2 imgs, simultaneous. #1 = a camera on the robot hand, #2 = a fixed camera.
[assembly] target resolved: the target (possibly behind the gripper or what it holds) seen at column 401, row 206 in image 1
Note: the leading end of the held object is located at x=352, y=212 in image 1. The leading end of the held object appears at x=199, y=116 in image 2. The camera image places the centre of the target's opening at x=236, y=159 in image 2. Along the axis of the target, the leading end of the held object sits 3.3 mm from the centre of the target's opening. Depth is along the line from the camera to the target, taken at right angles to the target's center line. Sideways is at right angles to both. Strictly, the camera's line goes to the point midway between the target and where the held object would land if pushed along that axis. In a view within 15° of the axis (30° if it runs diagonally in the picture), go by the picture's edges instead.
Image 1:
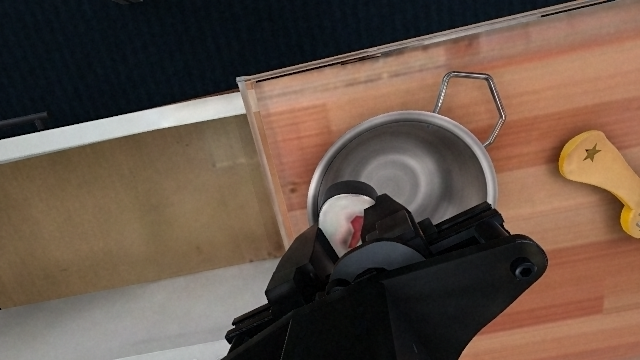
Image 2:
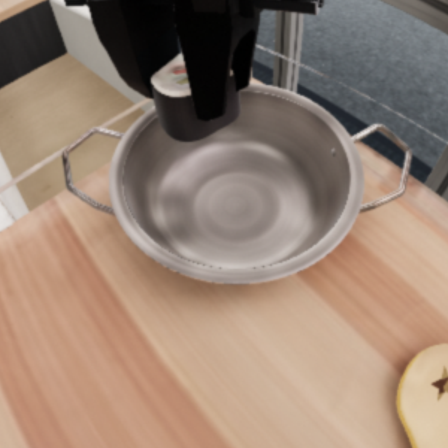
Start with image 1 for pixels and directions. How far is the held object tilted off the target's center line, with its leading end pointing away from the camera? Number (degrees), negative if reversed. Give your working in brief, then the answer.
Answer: Leading end at x=352, y=212
20 mm back along its center line: x=352, y=230
If it were straight, that would be at x=358, y=231
The difference has a component of 3.2 px nearer to the camera
At about 2.1 px/mm, that's 3.2 / 2.1 = 1.5 mm
Its rear end leans asin(1.5 / 20) = 4° that way, so its leading end points further from the camera
Answer: 4
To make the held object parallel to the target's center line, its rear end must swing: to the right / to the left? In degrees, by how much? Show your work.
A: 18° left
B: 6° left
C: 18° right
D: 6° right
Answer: Leading end at x=352, y=212
20 mm back along its center line: x=352, y=230
If it were straight, that would be at x=358, y=231
The difference has a component of 4.6 px to the left
At about 2.31 px/mm, that's 4.6 / 2.31 = 2.0 mm
Its rear end leans asin(2.0 / 20) = 6° that way, so its leading end points to the right
Answer: D
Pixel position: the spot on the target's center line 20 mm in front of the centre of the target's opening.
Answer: x=414, y=224
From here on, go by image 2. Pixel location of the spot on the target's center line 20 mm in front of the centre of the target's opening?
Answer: x=236, y=118
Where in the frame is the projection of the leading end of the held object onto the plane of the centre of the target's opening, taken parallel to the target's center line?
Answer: x=200, y=122
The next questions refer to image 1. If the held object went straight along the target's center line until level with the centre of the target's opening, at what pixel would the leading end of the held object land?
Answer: x=351, y=210
